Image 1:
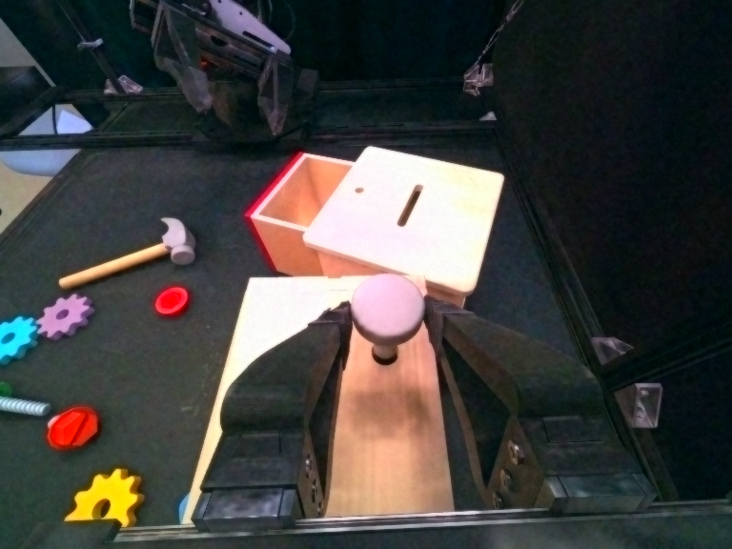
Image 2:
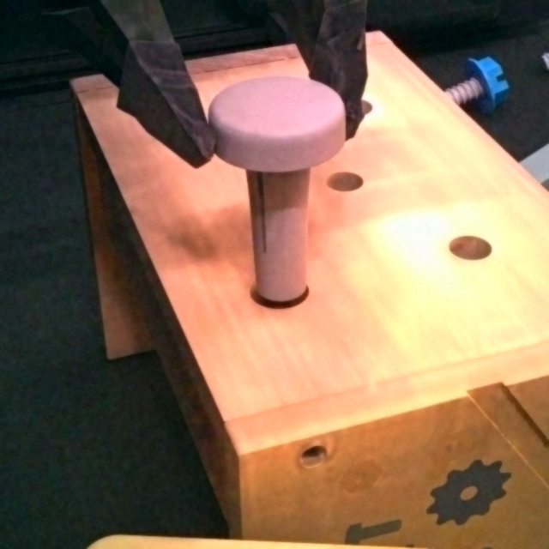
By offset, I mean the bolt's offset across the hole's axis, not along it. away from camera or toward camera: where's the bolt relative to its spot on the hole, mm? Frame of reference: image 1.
away from camera, 1.7 mm

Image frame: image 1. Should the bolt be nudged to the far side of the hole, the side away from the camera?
No

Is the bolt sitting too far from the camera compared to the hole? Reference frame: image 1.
Yes
